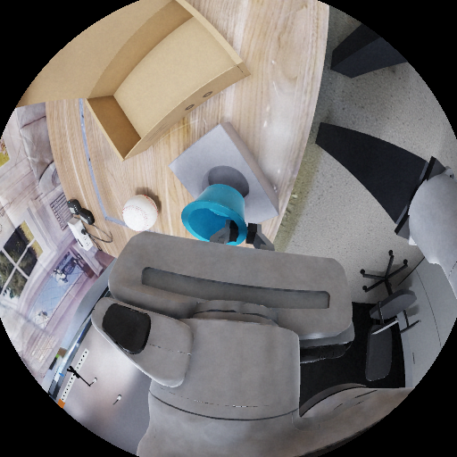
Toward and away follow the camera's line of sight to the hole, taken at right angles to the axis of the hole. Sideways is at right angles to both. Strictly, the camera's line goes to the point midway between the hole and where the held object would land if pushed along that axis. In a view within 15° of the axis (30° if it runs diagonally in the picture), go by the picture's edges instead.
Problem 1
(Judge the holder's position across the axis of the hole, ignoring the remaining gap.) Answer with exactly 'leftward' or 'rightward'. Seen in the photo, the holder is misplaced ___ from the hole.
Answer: rightward

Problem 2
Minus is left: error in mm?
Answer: 6.4 mm

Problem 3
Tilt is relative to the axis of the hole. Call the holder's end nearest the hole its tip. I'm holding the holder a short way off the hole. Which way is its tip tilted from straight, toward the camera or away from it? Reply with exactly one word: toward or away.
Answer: toward

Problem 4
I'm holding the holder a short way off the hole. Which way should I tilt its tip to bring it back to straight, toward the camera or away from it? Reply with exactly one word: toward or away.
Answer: away

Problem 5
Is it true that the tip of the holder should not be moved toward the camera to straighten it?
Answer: Yes

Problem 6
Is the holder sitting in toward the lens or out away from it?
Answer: out

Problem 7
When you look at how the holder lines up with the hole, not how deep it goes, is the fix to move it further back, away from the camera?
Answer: No
